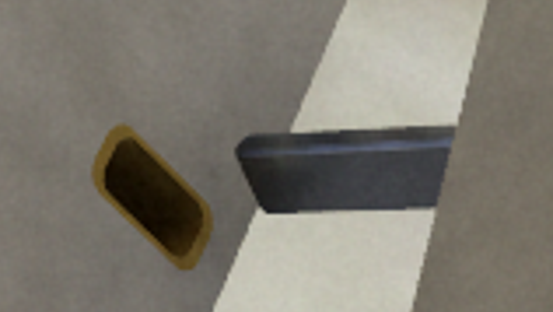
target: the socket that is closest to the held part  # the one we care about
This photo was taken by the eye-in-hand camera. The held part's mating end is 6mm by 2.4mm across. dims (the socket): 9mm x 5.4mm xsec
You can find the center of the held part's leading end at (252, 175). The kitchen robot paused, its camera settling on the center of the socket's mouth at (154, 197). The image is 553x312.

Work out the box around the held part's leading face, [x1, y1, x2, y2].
[229, 135, 274, 214]

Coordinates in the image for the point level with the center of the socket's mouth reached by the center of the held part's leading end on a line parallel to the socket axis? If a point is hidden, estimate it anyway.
(209, 192)

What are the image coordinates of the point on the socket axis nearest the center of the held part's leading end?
(198, 179)

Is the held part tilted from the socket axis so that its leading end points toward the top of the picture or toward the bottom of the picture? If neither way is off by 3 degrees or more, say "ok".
Up

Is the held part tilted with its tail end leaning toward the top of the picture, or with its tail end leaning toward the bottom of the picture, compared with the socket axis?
Down

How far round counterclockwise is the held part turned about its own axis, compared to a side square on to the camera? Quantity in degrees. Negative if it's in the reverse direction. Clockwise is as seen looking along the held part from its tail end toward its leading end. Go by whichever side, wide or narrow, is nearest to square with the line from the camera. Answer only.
+32

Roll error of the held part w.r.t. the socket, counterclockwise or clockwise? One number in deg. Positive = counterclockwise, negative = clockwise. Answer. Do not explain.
-13

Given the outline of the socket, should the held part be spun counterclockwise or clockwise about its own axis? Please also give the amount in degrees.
Counterclockwise, 13 degrees

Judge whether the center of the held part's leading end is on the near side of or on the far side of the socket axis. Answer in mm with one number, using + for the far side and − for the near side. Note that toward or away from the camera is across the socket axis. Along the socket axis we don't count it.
+5.6

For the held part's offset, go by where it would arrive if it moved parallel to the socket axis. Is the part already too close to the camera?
No
